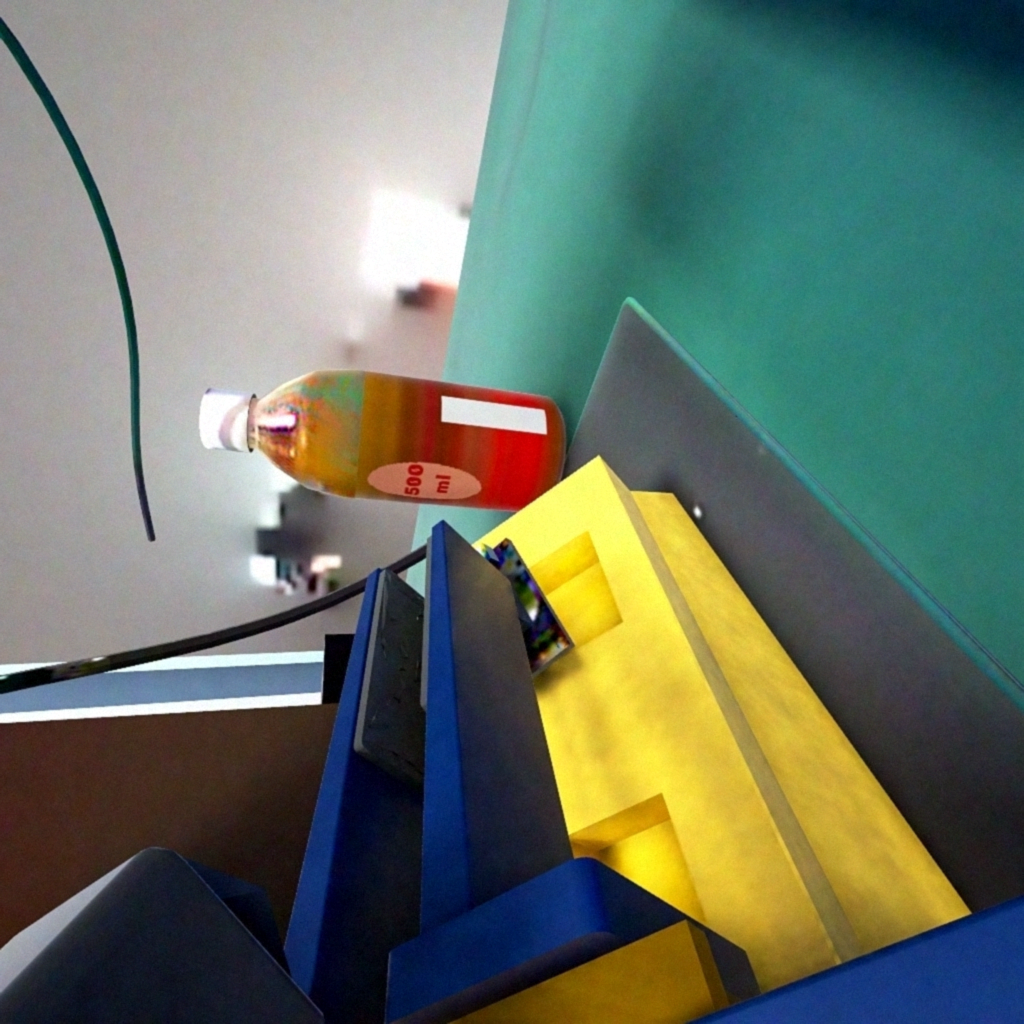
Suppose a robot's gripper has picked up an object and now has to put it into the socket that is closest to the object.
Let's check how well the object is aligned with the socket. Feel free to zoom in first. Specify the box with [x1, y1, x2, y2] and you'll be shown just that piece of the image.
[260, 450, 750, 940]
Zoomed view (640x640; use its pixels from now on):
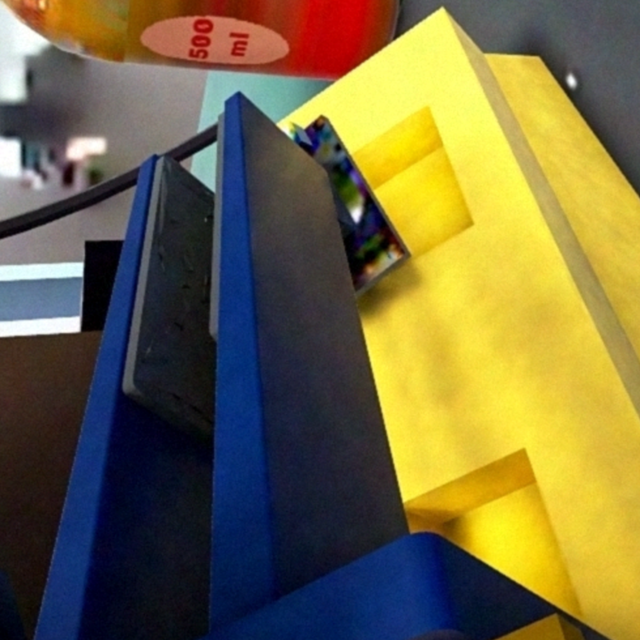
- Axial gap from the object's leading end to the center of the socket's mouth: 17.7 mm
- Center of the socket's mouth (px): (383, 199)

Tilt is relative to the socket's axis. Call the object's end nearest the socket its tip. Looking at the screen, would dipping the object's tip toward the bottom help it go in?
Yes
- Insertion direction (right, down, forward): [0.61, 0.54, 0.58]

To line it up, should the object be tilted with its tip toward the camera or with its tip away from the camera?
Tilt it 17° with its tip toward the camera.

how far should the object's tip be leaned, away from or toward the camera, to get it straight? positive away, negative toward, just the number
-17°
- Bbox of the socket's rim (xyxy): [311, 103, 474, 306]

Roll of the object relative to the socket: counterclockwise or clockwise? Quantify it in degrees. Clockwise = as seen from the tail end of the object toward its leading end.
Counterclockwise, 8 deg
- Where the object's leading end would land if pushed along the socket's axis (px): (350, 266)
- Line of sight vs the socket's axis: 46 deg
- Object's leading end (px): (302, 234)
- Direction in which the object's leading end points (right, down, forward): [0.51, 0.33, 0.79]
